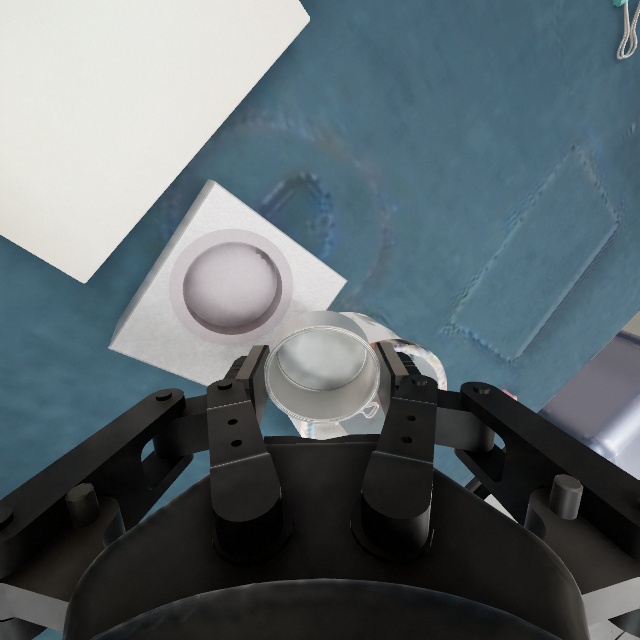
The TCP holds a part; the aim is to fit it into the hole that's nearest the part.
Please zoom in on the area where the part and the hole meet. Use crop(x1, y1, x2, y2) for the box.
crop(160, 150, 450, 440)
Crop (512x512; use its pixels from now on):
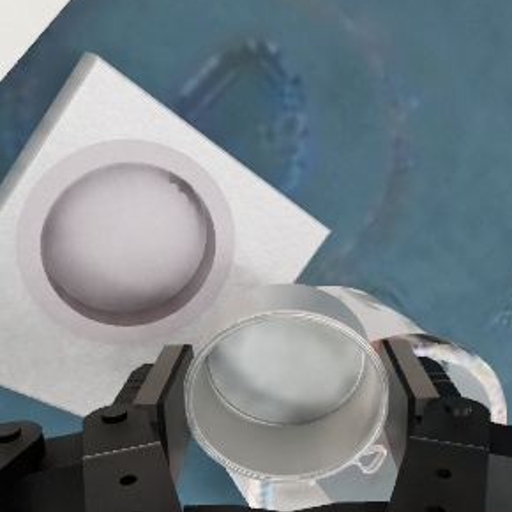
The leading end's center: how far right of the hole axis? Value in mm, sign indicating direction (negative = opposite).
33.8
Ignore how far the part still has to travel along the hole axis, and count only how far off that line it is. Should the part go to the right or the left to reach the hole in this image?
The left
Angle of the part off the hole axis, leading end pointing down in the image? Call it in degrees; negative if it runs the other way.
-1
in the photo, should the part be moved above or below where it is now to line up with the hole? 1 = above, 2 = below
1
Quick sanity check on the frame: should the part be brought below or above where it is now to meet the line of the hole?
Above
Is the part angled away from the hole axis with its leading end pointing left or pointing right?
Right
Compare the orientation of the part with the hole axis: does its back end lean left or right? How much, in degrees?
Left, 21°
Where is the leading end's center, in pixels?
(285, 358)
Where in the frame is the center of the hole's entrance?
(132, 248)
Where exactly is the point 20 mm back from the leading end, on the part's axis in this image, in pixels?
(286, 400)
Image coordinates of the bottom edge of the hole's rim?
(141, 325)
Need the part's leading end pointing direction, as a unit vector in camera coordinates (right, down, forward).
[-0.01, -0.43, 0.90]
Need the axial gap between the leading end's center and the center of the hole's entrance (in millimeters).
34.5 mm
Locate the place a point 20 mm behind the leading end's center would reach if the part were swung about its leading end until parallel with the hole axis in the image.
(315, 396)
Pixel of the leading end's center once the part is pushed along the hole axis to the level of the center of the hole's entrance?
(246, 309)
